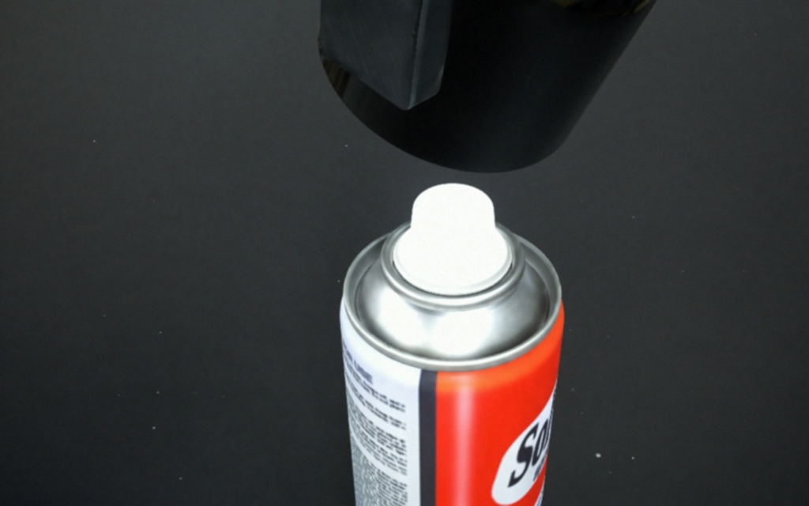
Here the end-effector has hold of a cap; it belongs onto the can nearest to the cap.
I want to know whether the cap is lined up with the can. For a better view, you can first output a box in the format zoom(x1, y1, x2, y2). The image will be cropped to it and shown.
zoom(170, 0, 600, 430)
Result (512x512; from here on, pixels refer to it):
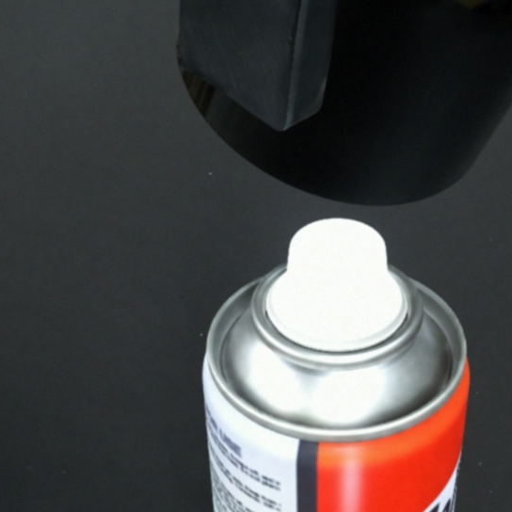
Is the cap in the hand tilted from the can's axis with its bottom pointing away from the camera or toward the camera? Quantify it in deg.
Away, 16.3 degrees
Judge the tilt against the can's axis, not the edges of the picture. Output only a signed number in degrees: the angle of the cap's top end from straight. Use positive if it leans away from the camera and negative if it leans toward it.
-16.3
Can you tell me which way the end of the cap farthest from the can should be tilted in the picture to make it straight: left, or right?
Left
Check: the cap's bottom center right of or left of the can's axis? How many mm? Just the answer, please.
Left, 0.9 mm
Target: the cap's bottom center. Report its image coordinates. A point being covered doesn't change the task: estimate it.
[335, 74]
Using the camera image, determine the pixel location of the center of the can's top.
[337, 243]
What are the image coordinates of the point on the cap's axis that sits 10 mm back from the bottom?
[357, 30]
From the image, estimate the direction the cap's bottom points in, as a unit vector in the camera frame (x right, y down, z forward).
[-0.30, 0.53, 0.80]
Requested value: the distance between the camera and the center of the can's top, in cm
20.2 cm
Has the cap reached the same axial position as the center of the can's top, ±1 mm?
No
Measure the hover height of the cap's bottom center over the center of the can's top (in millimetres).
33.7 mm
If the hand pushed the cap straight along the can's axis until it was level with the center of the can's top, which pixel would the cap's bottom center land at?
[332, 242]
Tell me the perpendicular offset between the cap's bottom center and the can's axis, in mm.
1.0 mm
